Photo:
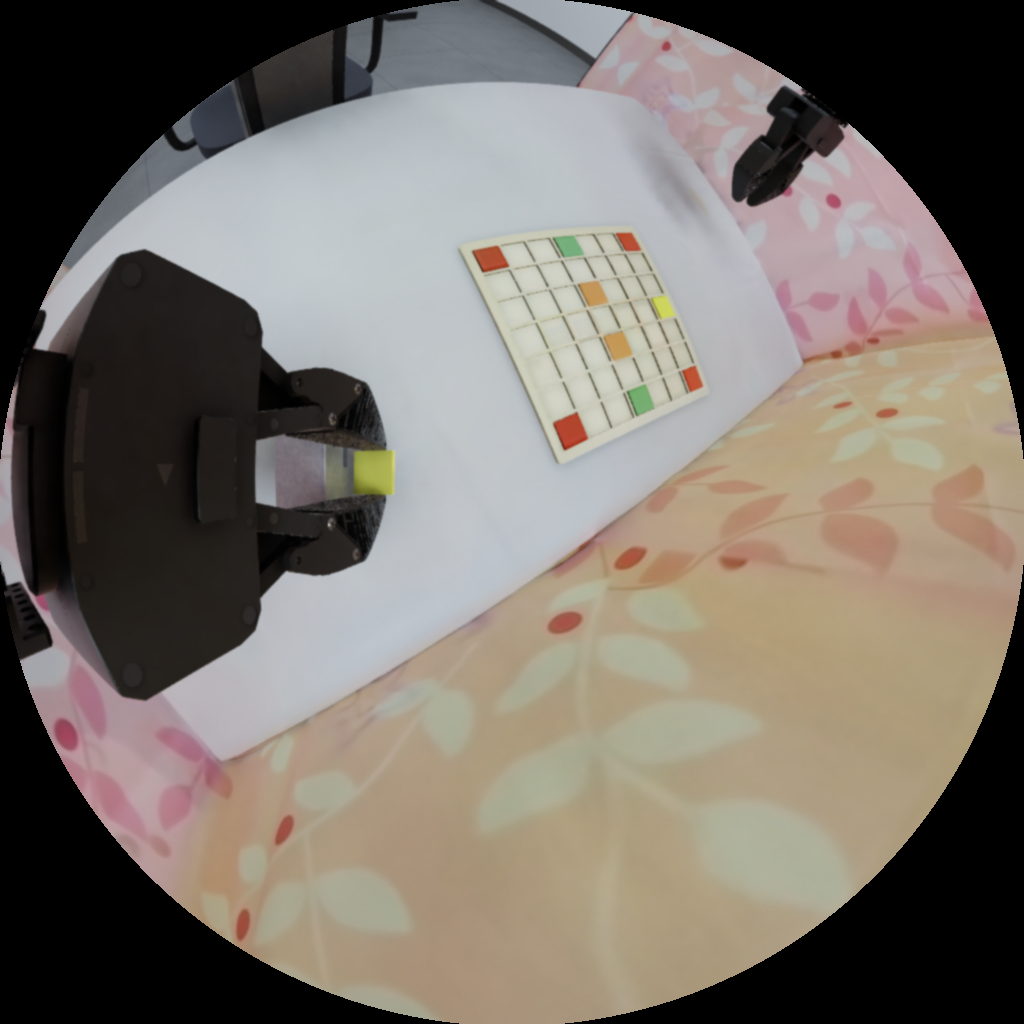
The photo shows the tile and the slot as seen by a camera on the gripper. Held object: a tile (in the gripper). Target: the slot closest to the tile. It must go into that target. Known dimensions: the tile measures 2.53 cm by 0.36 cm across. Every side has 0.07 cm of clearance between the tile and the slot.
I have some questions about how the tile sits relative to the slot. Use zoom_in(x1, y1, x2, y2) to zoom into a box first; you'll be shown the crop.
zoom_in(270, 390, 440, 560)
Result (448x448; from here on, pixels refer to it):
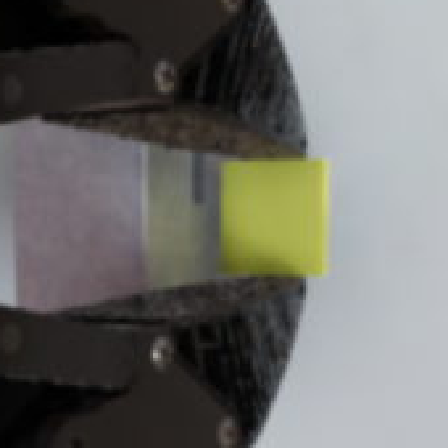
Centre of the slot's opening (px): (198, 143)
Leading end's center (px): (225, 218)
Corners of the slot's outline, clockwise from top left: (195, 83), (205, 85), (203, 204), (192, 203)
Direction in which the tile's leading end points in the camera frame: [-1.00, -0.03, 0.08]
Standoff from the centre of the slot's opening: 4.0 mm
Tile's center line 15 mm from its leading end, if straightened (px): (283, 216)
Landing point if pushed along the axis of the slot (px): (210, 218)

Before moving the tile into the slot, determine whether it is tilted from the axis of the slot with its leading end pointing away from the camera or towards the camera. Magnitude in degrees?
1 degree away

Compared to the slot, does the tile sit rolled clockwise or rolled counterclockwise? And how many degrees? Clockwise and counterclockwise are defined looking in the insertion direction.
1 degree clockwise

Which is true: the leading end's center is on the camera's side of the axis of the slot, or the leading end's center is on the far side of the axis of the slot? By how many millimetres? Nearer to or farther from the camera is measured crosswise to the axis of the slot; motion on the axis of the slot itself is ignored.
4.3 mm to the far side

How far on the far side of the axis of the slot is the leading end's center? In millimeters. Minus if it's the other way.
4.3
